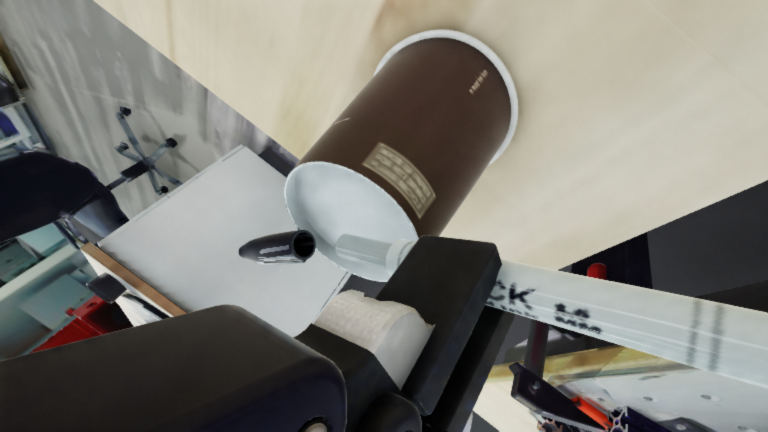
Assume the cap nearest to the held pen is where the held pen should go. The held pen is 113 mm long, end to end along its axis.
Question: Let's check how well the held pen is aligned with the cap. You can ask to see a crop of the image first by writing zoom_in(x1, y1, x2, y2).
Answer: zoom_in(260, 150, 430, 320)
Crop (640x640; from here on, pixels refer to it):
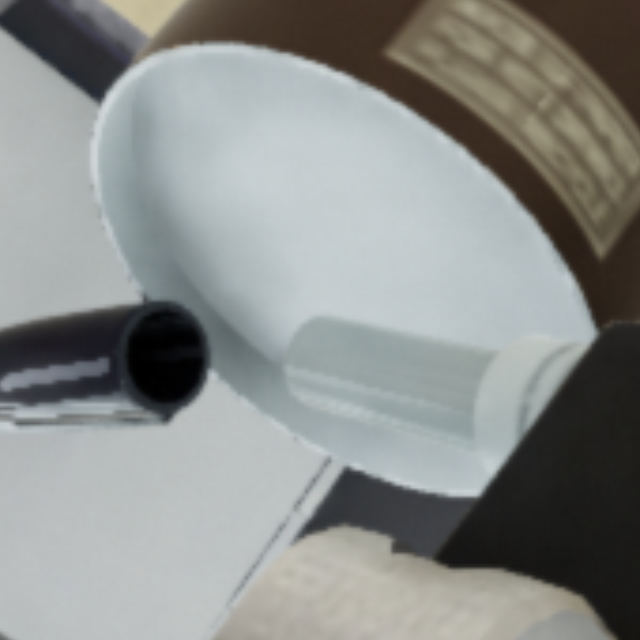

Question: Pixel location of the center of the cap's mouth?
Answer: (166,356)

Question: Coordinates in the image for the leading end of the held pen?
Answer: (321,360)

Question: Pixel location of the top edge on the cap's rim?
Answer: (161,309)

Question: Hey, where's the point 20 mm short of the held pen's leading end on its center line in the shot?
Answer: (467,396)

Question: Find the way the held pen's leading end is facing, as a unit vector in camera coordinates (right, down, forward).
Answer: [-0.71, -0.09, 0.70]

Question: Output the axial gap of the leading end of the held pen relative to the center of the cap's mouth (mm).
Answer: 25.5 mm

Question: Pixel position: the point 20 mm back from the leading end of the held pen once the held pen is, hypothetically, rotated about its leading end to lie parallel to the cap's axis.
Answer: (480,344)

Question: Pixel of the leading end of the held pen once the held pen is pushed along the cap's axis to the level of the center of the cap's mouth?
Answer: (162,376)

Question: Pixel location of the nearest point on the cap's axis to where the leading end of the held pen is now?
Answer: (324,338)

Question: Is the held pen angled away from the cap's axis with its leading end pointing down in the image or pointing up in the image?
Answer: up

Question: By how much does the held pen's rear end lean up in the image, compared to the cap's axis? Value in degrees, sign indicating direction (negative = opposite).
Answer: -12

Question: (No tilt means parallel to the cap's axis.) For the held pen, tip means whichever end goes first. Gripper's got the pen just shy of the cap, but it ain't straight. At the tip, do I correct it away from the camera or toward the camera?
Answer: Toward

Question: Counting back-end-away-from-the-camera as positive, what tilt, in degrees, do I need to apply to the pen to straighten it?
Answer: 5 degrees
